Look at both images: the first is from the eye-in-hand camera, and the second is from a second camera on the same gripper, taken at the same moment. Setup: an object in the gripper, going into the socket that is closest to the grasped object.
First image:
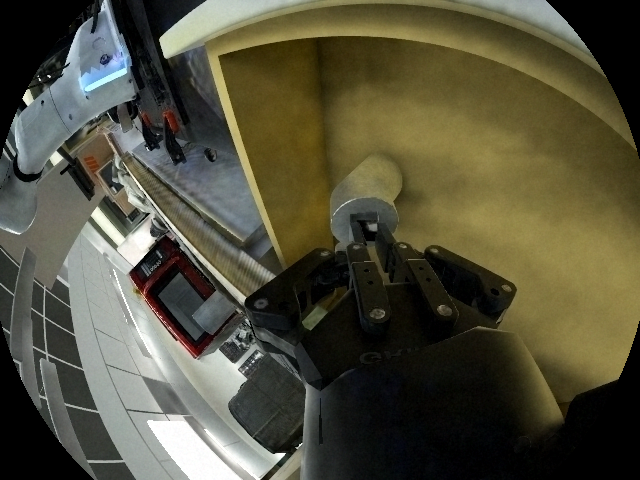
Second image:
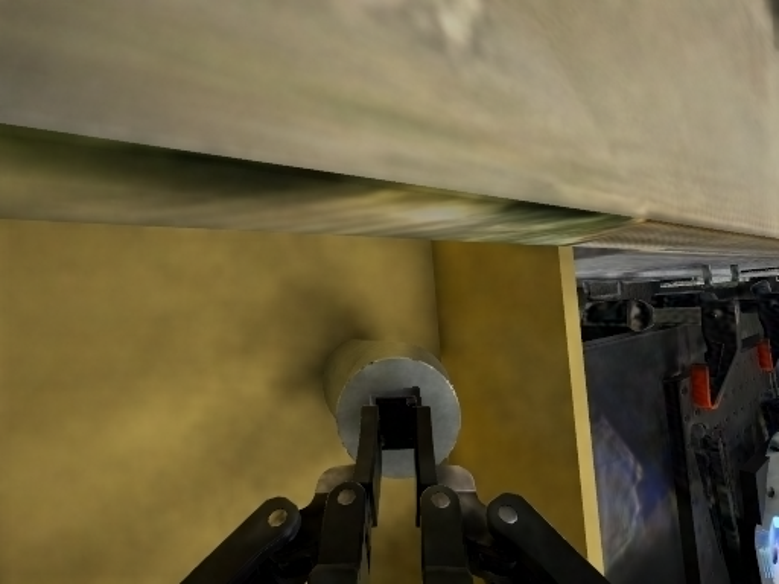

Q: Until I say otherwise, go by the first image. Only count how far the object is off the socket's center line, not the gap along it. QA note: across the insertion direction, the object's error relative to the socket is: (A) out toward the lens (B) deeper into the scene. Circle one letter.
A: B
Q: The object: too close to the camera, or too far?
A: Too far
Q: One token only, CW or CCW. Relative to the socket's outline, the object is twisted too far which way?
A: CW
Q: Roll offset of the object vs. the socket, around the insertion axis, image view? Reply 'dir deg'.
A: cw 9
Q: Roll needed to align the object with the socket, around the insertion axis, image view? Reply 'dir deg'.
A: ccw 9
